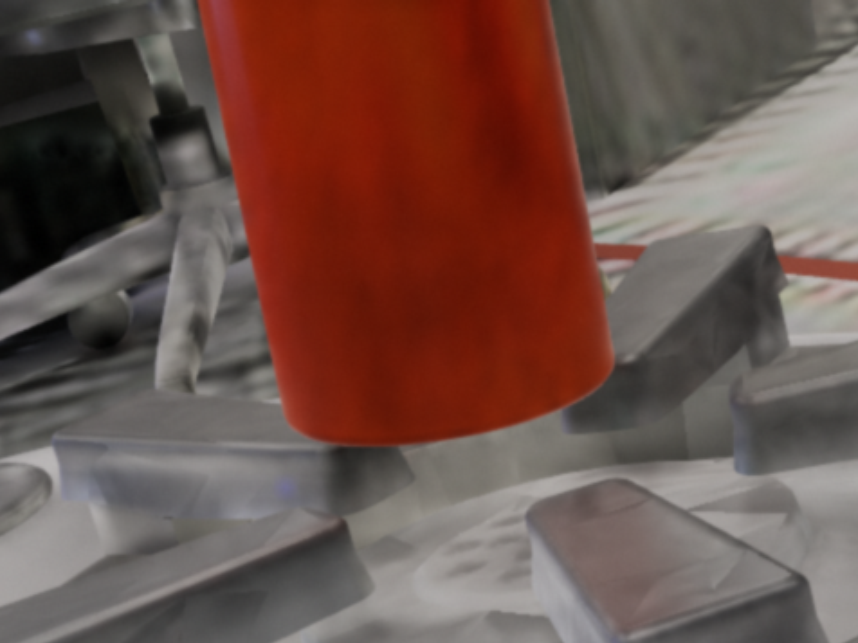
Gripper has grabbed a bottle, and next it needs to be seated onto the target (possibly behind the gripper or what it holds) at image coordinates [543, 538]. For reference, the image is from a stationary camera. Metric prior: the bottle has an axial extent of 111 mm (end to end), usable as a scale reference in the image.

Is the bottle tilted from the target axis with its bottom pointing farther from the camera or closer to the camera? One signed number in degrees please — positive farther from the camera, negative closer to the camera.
0

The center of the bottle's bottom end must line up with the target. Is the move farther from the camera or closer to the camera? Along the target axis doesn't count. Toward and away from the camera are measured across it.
Closer

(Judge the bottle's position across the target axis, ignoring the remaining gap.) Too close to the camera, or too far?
Too far.

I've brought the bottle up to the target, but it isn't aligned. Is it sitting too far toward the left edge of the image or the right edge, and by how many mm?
The left edge, 5.7 mm

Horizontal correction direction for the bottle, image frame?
right

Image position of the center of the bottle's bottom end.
(451, 396)

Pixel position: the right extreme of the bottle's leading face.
(615, 366)

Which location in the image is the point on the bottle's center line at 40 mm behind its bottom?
(384, 22)

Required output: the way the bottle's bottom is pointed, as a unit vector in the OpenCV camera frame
[0.15, 0.94, 0.32]

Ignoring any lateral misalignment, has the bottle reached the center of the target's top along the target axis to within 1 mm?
No

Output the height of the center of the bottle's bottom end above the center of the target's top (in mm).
17.7 mm

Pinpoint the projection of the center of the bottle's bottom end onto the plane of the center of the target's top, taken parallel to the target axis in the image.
(491, 546)
